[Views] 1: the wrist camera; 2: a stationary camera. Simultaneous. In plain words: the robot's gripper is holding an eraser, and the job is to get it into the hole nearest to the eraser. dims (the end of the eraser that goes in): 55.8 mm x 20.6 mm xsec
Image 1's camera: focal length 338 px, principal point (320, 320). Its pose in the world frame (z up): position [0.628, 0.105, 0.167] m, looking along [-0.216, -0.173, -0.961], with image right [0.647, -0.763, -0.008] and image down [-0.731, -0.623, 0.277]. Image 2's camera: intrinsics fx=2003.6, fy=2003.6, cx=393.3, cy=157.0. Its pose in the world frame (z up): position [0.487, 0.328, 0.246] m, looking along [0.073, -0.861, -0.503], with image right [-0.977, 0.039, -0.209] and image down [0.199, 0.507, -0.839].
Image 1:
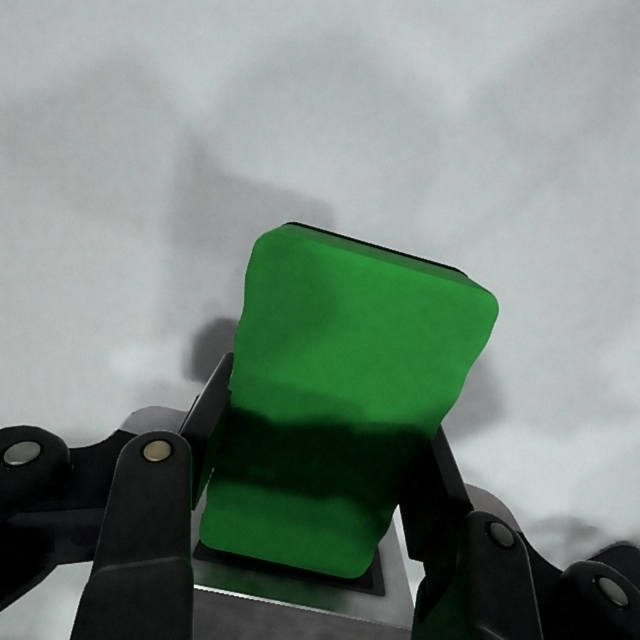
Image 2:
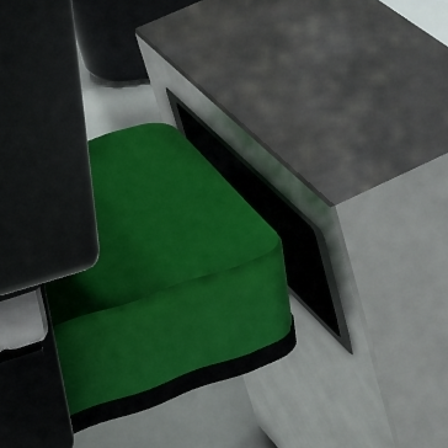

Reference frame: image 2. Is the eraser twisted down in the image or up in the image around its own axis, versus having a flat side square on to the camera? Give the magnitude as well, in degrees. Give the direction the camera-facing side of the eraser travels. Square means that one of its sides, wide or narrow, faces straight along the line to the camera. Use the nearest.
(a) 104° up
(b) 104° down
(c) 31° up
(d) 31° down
d
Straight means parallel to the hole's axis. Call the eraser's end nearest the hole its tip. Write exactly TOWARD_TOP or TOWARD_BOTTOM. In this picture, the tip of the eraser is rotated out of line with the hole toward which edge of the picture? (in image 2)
TOWARD_BOTTOM
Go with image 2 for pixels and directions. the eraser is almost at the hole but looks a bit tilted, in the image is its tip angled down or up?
its tip is angled down.
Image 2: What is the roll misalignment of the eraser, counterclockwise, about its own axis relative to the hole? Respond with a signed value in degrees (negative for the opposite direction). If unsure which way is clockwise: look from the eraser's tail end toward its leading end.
0
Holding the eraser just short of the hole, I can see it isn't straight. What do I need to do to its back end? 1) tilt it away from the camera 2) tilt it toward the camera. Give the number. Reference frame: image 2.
1
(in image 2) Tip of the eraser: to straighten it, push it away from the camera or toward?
Toward
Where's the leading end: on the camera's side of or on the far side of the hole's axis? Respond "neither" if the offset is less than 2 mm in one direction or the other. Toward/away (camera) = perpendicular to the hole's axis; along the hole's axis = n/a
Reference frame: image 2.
camera's side
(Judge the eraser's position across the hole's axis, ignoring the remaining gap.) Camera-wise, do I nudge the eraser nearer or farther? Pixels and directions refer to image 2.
farther
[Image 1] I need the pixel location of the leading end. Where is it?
(283, 535)
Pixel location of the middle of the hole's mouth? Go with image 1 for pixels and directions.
(293, 542)
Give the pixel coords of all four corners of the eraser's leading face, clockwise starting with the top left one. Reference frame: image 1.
(223, 493), (350, 523), (353, 582), (203, 548)
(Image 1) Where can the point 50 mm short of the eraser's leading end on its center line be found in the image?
(322, 425)
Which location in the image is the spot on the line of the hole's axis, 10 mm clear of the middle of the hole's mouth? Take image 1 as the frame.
(300, 521)
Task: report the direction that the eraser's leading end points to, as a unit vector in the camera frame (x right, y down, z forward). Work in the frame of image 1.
[-0.27, 0.89, 0.38]
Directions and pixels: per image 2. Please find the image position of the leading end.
(236, 227)
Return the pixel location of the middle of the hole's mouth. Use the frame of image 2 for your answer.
(255, 215)
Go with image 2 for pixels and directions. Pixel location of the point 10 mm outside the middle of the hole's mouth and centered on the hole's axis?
(202, 240)
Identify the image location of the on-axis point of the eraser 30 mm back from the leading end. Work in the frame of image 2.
(64, 285)
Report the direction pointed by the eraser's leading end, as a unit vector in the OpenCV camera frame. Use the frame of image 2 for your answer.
[0.89, -0.29, 0.35]
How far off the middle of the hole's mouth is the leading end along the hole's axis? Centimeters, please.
0.52 cm
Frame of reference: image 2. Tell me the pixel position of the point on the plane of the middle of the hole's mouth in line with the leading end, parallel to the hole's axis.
(263, 214)
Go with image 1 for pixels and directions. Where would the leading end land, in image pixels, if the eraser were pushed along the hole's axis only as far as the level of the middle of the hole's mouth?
(280, 546)
